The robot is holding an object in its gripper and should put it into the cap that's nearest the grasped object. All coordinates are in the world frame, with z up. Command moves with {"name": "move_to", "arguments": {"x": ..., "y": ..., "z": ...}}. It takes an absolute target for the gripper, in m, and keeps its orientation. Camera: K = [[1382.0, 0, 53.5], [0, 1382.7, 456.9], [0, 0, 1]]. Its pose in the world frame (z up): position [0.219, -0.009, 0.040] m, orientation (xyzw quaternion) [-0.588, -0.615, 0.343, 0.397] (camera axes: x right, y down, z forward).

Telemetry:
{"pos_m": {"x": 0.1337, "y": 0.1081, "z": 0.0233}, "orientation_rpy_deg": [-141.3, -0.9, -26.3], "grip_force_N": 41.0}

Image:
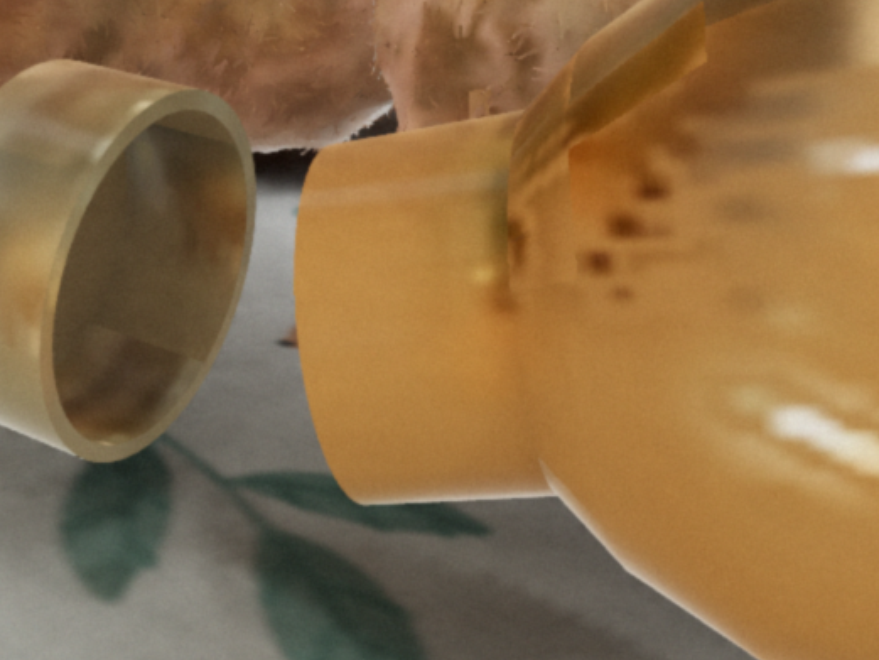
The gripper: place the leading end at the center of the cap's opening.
{"name": "move_to", "arguments": {"x": 0.1221, "y": 0.0896, "z": 0.0220}}

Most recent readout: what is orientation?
[-141.3, -0.9, -26.3]
